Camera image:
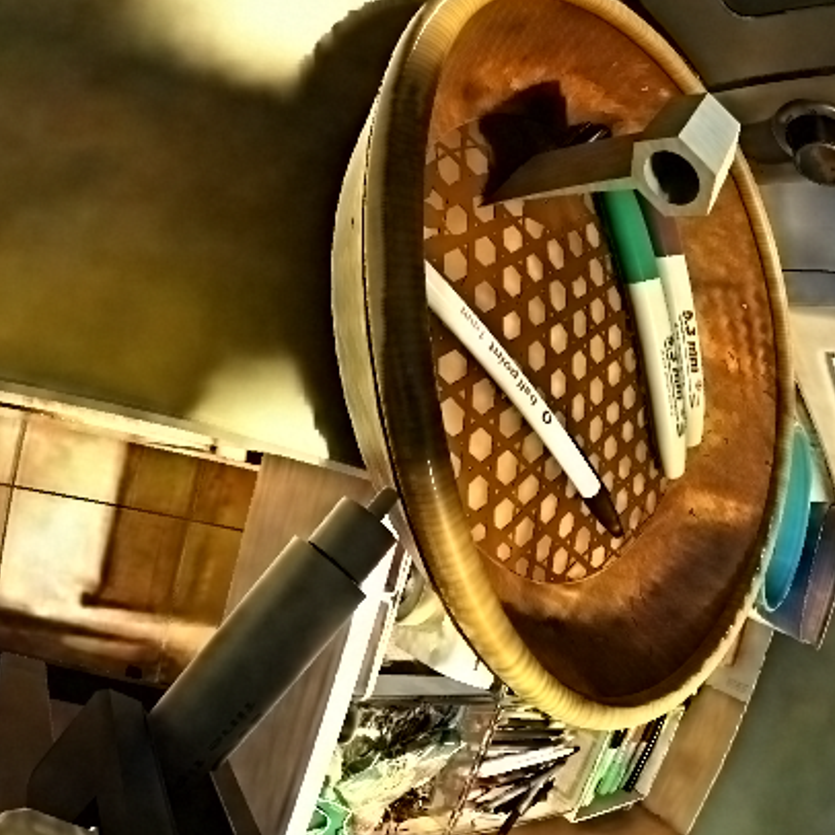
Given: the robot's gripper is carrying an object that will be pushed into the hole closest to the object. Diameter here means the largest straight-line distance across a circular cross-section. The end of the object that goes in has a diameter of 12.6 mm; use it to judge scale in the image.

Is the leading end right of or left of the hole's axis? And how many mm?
Left, 6.6 mm

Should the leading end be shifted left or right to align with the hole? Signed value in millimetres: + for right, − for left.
6.6

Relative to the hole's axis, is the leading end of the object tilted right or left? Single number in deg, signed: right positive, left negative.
1

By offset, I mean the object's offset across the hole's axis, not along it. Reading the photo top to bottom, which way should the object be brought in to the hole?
Toward the bottom

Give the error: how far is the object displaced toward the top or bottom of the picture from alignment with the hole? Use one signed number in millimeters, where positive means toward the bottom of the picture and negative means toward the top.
-3.8 mm

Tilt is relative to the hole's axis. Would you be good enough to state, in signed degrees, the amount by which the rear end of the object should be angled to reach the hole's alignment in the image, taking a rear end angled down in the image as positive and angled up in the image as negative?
-5°

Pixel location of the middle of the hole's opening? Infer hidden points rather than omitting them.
(671, 178)

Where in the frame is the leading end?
(395, 488)

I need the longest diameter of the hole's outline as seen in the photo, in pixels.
63 px

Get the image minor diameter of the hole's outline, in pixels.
46 px

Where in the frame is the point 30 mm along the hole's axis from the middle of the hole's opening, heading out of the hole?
(637, 230)

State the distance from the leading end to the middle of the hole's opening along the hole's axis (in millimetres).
112.1 mm

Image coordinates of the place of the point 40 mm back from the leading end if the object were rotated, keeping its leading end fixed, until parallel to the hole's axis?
(198, 726)

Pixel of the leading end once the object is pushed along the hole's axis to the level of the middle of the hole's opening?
(657, 150)
